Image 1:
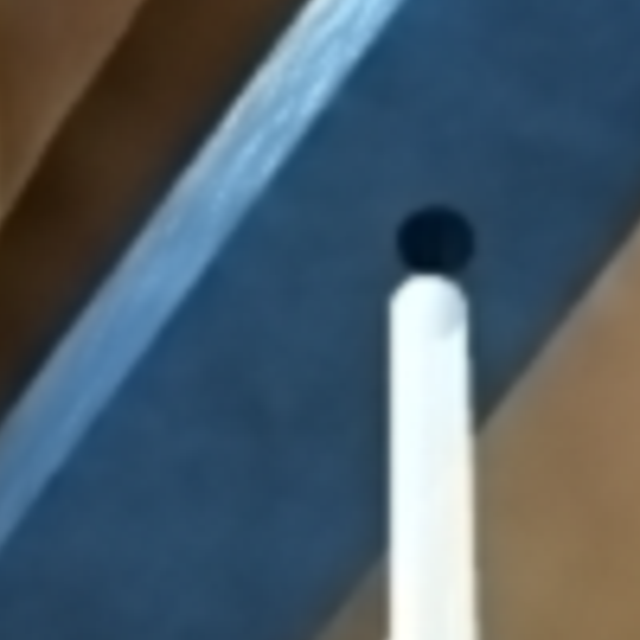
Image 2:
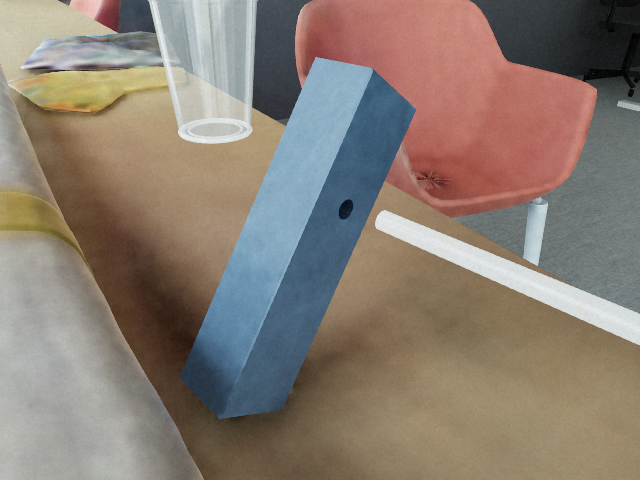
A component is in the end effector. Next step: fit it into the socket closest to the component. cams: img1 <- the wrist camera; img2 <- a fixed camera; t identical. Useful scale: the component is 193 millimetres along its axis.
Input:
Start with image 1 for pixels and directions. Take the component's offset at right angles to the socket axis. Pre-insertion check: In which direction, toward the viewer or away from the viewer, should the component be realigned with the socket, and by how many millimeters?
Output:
Away from the viewer, 2.3 mm
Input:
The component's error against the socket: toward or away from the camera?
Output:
Toward
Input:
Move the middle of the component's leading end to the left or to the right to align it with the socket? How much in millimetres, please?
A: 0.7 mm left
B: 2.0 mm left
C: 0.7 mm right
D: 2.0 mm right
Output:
C
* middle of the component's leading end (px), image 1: (429, 309)
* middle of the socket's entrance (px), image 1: (435, 241)
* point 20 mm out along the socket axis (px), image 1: (439, 371)
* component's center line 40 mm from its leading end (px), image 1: (432, 604)
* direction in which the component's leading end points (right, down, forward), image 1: [0.03, -0.29, 0.96]
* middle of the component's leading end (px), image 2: (381, 220)
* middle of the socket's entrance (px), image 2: (346, 209)
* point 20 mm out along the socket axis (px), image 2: (397, 232)
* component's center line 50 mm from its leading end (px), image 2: (556, 294)
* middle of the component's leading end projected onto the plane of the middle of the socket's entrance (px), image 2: (344, 203)
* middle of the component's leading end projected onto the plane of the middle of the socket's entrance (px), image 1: (426, 217)
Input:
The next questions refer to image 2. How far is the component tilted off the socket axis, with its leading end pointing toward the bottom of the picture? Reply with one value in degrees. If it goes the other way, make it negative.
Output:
0.6
